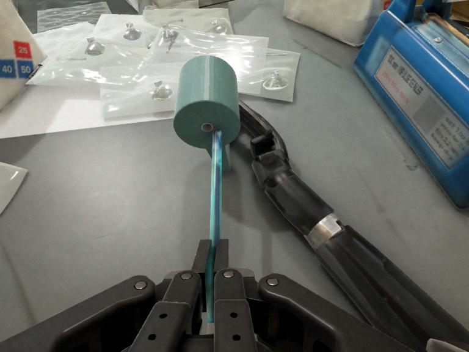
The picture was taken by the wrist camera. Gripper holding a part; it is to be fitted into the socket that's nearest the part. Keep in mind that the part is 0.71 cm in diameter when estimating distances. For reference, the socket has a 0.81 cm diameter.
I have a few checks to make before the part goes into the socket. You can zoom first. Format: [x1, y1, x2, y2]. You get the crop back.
[170, 80, 270, 180]
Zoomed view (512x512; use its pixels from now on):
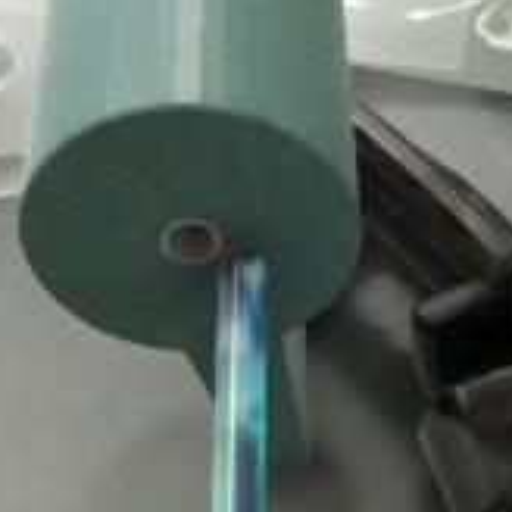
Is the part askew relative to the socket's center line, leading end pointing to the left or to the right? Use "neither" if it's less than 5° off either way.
neither
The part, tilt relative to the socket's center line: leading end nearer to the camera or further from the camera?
nearer
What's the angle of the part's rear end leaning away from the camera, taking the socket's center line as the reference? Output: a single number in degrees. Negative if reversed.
4.8
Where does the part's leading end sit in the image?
(242, 261)
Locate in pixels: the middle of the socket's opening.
(191, 242)
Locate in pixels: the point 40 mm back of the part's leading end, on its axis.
(239, 485)
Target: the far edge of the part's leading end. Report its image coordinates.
(242, 275)
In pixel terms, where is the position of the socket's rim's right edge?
(218, 243)
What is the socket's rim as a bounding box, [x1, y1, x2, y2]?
[164, 222, 218, 261]
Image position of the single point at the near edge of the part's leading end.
(243, 246)
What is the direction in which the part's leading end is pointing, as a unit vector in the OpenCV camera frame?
[-0.02, -0.86, 0.51]
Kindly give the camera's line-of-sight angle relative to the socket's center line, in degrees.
44.6°
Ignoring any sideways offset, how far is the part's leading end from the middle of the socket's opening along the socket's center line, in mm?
3.1 mm
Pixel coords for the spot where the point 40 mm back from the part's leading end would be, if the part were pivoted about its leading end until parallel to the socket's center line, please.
(243, 472)
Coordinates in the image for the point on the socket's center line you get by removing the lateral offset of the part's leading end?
(190, 256)
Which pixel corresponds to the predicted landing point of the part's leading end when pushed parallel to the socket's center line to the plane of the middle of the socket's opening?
(242, 247)
